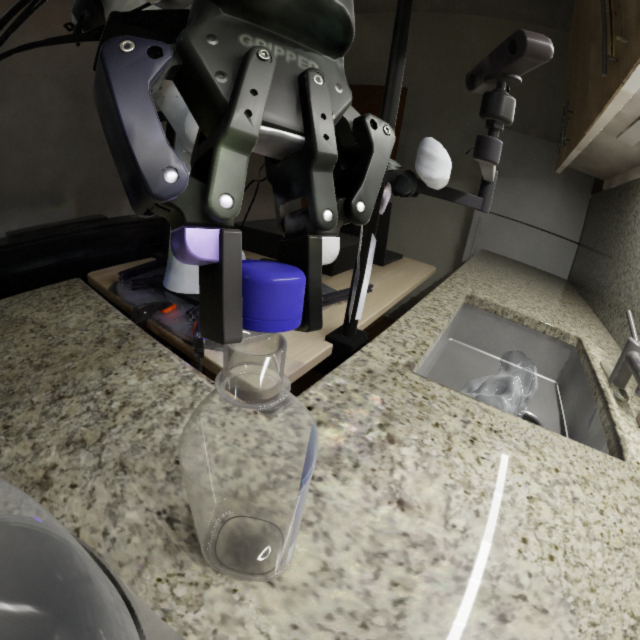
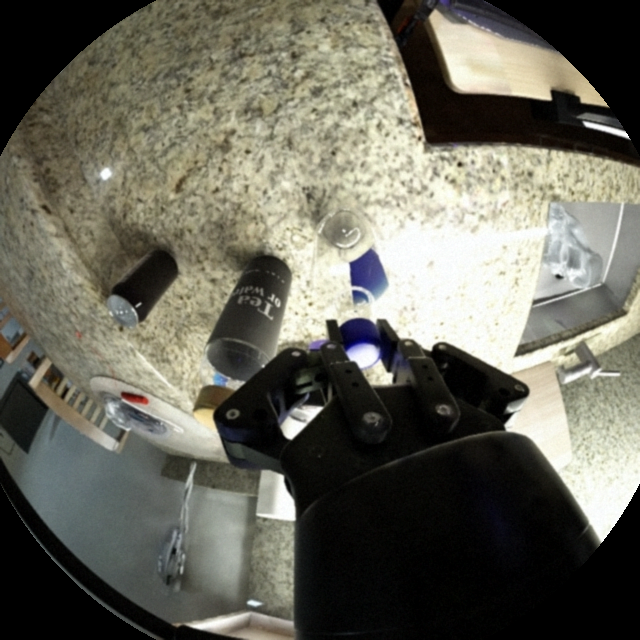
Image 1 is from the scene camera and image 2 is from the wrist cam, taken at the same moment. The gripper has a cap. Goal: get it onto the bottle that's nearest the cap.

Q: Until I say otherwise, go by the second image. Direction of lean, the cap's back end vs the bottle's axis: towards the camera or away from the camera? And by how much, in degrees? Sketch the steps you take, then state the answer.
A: If it were straight, the cap would be seen about 45° from end-on
It's seen about 41° from end-on
Its back end leans 45 - 41 = 4° towards the camera, so its leading end points away from the camera
Final answer: Towards, 4°
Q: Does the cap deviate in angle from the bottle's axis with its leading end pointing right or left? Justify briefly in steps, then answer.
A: Leading end at (356, 335)
10 mm back along its center line: (359, 345)
If it were straight, that would be at (357, 346)
The difference has a component of 1.5 px right
At about 1.54 px/mm, that's 1.5 / 1.54 = 1.0 mm
Its back end leans asin(1.0 / 10) = 6° that way, so its leading end points left
Final answer: Left
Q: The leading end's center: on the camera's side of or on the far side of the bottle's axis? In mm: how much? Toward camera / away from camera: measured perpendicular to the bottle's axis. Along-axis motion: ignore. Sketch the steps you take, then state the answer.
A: The second image: leading end at (356, 335), bottle at (355, 322)
The first image: leading end at (261, 318), bottle at (255, 340)
Let g be the gap along the axis, d the offset away from the second image's camera, and s the offset to the right in the second image
s ≈ 0.1 mm
In the second image it looks 8.8 mm out along the axis: 0.67 g + 0.74 d = 8.8
In the first image it looks 8.5 mm out along the axis: 0.87 g - 0.37 d + 0.33 s = 8.5
Solving: g = 10.7 mm, d = 2.2 mm
Final answer: Far side, 2.2 mm
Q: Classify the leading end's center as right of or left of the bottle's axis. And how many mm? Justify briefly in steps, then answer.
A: Leading end at (356, 335), bottle at (355, 322)
Gap along the axis ≈ 10.7 mm
Pushed straight on, it lands at (355, 324)
Its miss has a component of 0.2 px right
Scale that way ≈ 1.42 px/mm
Offset = 0.2 / 1.42 = 0.1 mm
Final answer: Right, 0.1 mm
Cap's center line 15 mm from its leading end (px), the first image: (265, 278)
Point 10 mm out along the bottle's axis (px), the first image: (257, 317)
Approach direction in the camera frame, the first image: [-0.15, 0.89, 0.42]
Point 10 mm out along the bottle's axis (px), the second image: (356, 332)
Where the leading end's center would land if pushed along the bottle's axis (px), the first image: (259, 342)
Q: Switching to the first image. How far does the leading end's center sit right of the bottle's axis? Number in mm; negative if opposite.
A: 1.6
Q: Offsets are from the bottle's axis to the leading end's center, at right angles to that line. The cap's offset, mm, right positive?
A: 1.6 mm
